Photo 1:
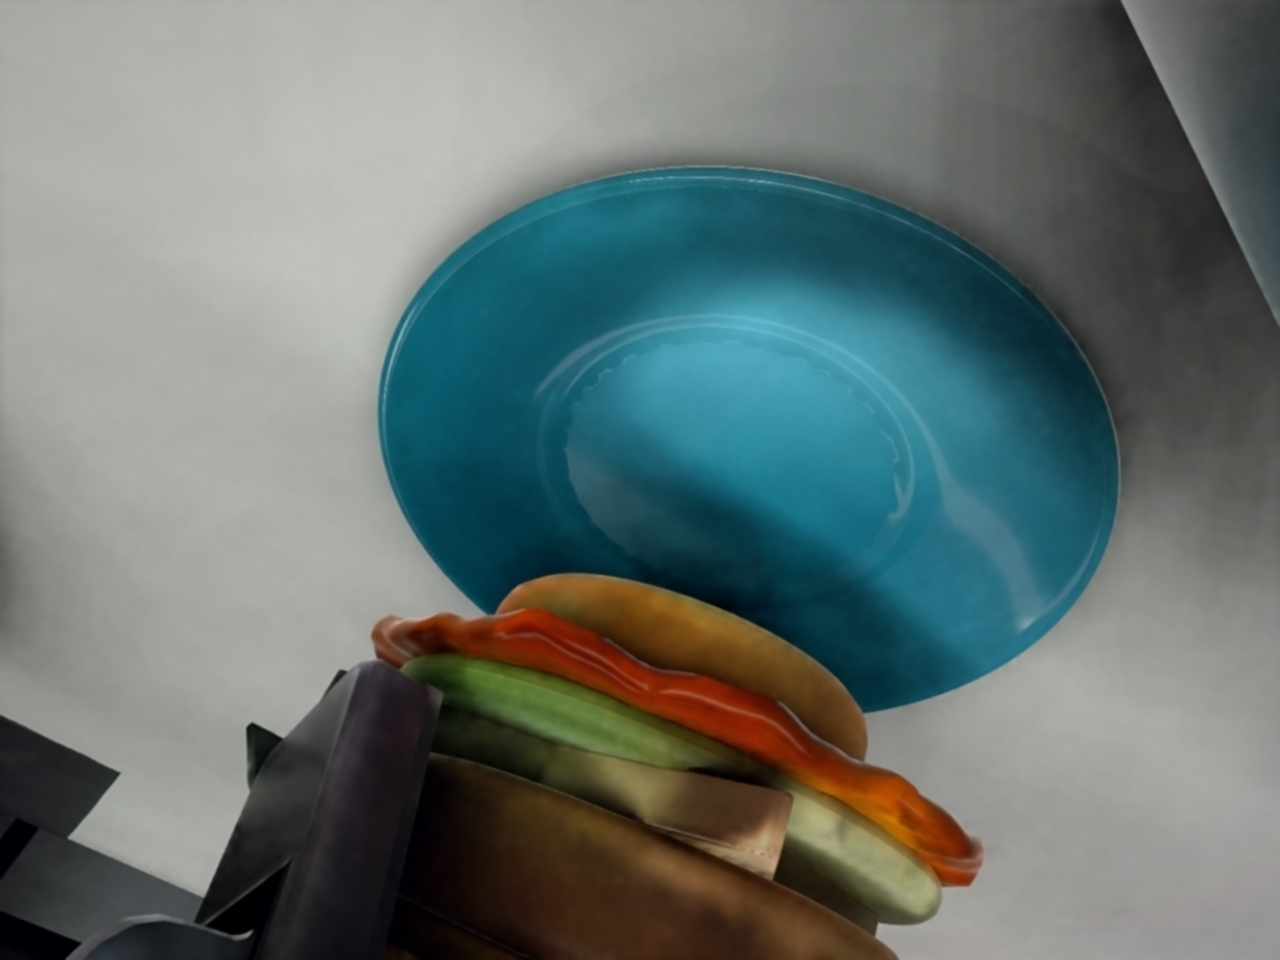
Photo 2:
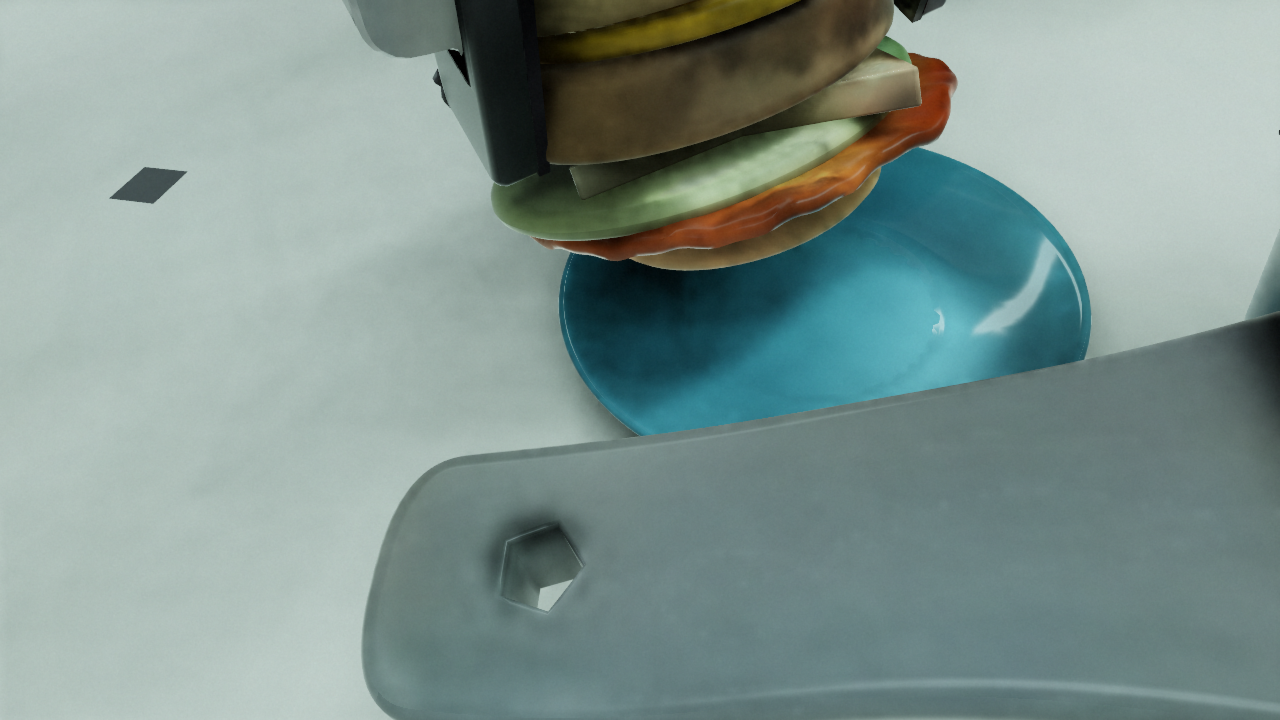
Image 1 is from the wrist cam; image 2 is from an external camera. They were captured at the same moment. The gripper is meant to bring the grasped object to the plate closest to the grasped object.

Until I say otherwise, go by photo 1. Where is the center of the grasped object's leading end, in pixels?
(683, 660)

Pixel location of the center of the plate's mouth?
(717, 524)

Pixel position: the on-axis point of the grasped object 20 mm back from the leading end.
(633, 803)

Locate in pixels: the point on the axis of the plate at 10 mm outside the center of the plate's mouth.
(706, 578)

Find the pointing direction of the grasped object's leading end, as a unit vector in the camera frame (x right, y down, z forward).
[0.35, -0.81, 0.48]

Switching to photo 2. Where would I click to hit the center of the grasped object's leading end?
(743, 203)

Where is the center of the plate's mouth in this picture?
(808, 275)

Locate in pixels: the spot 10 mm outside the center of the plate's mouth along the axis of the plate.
(811, 234)

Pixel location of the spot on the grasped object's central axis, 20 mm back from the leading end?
(717, 101)

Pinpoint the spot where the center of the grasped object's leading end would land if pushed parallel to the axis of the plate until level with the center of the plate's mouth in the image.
(743, 261)

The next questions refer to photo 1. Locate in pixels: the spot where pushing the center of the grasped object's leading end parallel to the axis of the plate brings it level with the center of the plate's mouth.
(700, 582)

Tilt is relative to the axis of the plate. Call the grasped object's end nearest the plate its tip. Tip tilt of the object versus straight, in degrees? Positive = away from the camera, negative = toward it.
-15°

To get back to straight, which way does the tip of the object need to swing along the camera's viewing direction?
Away from the camera

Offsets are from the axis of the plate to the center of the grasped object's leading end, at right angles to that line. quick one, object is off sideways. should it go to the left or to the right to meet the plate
to the right

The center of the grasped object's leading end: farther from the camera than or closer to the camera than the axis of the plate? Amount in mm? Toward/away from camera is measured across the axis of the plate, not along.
13 mm farther

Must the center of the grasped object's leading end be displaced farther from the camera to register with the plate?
No

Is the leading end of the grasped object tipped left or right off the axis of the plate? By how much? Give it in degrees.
7 degrees right

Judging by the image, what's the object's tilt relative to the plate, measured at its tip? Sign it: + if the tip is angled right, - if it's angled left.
7°
